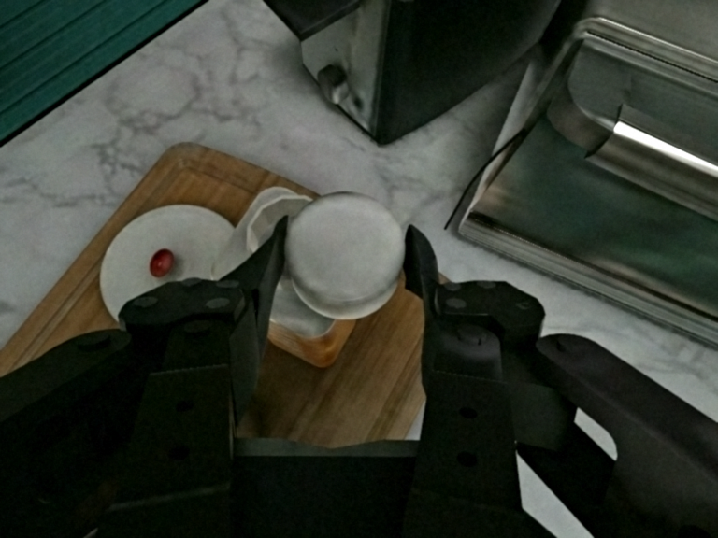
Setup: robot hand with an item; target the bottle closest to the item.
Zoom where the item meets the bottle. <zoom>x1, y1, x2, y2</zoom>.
<zoom>220, 80, 600, 460</zoom>
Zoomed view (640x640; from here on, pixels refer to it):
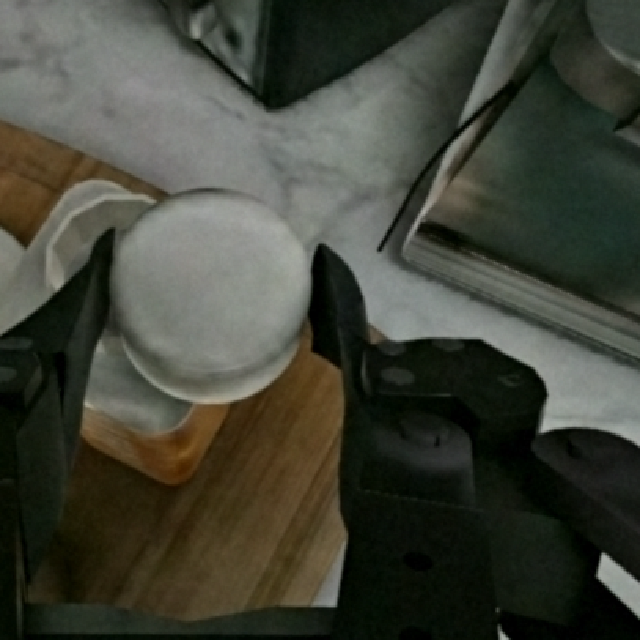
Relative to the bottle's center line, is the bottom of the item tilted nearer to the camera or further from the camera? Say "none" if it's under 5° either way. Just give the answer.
none
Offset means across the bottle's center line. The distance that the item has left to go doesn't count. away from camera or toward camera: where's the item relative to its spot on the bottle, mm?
toward camera, 16 mm
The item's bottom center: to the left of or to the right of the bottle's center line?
Right
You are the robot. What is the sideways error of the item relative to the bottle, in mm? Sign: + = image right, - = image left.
+19 mm
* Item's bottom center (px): (211, 312)
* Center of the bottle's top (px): (122, 263)
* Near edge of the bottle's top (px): (130, 338)
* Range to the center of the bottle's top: 18.5 cm
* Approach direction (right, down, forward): [-0.04, 0.31, 0.95]
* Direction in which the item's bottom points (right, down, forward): [-0.03, 0.31, 0.95]
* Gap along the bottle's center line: 4 mm
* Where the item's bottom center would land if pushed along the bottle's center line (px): (211, 318)
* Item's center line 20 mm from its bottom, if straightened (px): (213, 281)
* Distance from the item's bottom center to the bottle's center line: 25 mm
